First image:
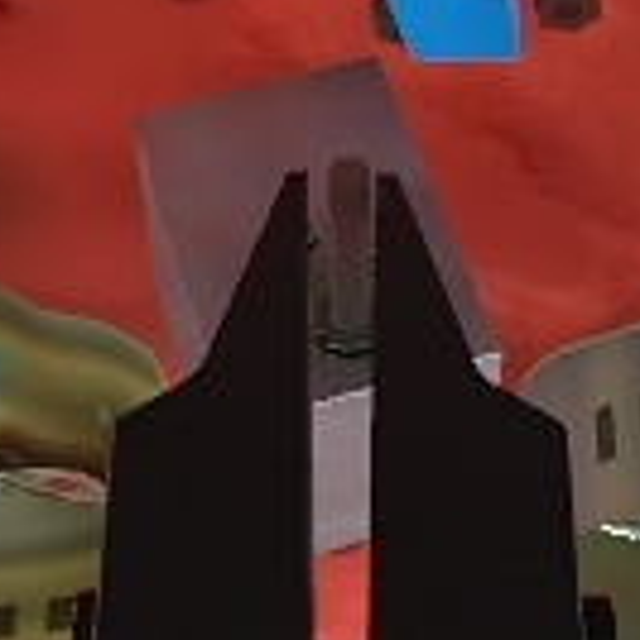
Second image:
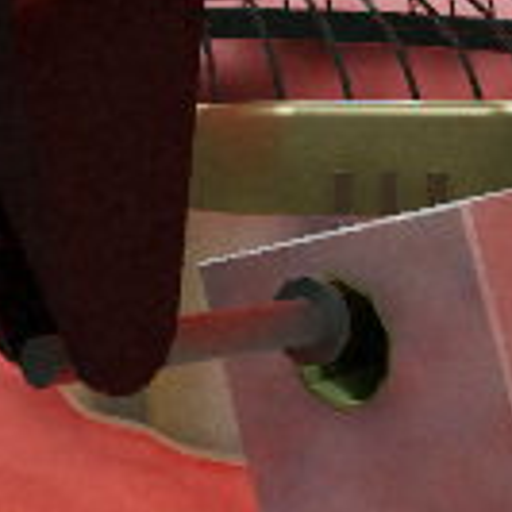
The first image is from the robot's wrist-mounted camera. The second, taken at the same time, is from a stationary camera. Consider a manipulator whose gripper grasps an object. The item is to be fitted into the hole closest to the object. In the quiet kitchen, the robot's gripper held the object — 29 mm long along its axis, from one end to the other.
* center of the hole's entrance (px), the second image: (339, 342)
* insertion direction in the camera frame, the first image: [0.01, 0.54, 0.84]
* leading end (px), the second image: (326, 318)
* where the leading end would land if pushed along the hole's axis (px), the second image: (341, 313)
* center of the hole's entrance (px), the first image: (351, 315)
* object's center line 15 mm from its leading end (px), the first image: (348, 253)
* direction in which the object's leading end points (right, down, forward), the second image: [0.75, -0.02, 0.66]

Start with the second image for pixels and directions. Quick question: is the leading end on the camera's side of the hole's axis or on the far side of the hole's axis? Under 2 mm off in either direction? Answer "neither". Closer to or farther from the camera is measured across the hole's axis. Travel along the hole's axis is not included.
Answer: neither

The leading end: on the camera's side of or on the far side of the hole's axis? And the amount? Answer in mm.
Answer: 1 mm to the camera's side
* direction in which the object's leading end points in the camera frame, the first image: [0.02, 0.47, 0.88]
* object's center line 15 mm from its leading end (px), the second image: (185, 340)

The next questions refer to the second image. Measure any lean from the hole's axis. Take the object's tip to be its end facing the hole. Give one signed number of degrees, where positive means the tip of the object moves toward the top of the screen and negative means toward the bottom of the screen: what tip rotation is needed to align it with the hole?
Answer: 4.0

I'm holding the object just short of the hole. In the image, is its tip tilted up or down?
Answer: Down
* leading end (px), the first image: (349, 327)

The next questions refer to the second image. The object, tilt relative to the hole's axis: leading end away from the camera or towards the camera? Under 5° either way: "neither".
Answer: neither
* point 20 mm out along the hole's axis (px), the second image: (146, 398)
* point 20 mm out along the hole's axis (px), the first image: (353, 198)
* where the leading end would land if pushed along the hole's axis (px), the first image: (349, 336)
